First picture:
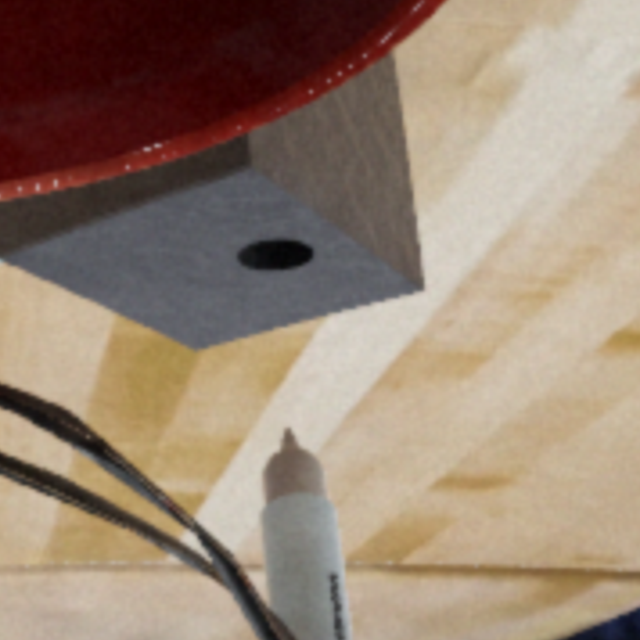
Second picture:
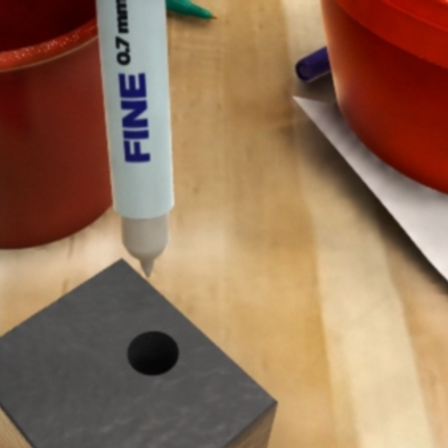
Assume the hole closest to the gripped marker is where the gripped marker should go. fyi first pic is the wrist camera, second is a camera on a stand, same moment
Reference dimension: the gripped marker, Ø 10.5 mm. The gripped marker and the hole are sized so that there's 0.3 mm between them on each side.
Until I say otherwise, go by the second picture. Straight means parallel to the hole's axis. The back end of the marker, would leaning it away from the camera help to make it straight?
No

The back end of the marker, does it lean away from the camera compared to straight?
Yes
